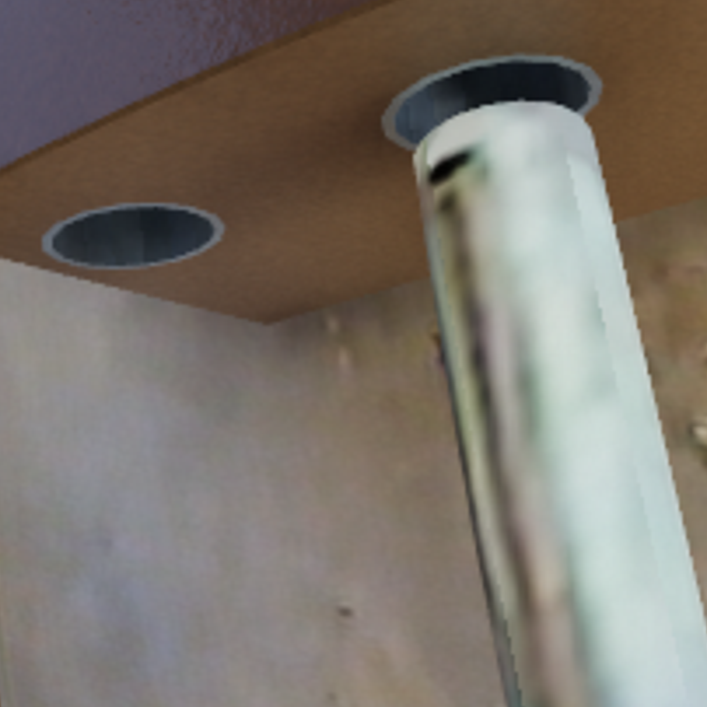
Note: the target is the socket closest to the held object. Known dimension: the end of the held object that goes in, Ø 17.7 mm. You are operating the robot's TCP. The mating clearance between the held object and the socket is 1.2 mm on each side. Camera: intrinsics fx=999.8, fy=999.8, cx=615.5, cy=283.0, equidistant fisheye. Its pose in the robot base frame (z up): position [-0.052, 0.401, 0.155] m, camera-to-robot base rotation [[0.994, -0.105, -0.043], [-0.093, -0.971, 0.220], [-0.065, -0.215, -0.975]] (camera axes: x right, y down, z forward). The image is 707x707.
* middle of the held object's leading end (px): [503, 151]
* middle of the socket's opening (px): [492, 109]
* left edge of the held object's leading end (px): [414, 168]
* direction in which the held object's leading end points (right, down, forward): [-0.21, -0.91, 0.36]
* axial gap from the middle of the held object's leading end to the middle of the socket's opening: 4.9 mm
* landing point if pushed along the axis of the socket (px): [494, 107]
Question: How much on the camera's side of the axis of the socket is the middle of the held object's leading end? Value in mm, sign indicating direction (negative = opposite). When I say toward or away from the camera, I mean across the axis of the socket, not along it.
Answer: 0.3
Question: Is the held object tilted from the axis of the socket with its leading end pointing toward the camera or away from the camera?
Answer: away
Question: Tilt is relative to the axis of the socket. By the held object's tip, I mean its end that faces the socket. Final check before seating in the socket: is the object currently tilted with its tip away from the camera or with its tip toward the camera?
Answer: It is tilted with its tip 8.4° away from the camera.
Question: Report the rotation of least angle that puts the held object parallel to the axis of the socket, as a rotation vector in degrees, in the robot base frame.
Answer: [8, 1, 0]
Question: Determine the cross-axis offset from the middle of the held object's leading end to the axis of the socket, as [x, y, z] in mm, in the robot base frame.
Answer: [-0.2, 0.0, -0.3]
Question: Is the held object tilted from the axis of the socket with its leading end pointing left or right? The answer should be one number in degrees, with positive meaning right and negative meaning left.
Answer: 0.5
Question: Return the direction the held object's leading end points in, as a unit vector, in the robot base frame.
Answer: [-0.13, 0.98, -0.15]
